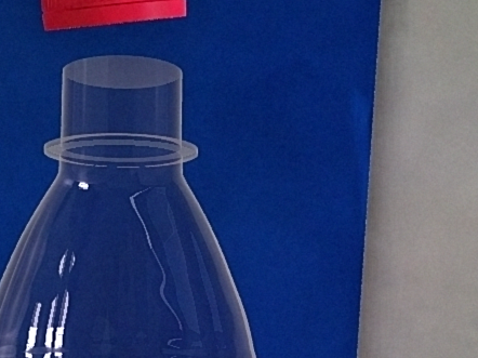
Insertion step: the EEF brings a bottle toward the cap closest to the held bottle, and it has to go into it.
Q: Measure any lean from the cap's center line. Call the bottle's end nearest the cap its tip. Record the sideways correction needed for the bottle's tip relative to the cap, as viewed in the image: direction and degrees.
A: Left, 7°
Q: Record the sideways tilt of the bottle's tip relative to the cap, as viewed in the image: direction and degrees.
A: Right, 7°
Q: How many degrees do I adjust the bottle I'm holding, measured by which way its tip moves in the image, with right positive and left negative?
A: -7°
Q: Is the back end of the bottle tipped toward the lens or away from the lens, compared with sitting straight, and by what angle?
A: Toward the lens, 19°
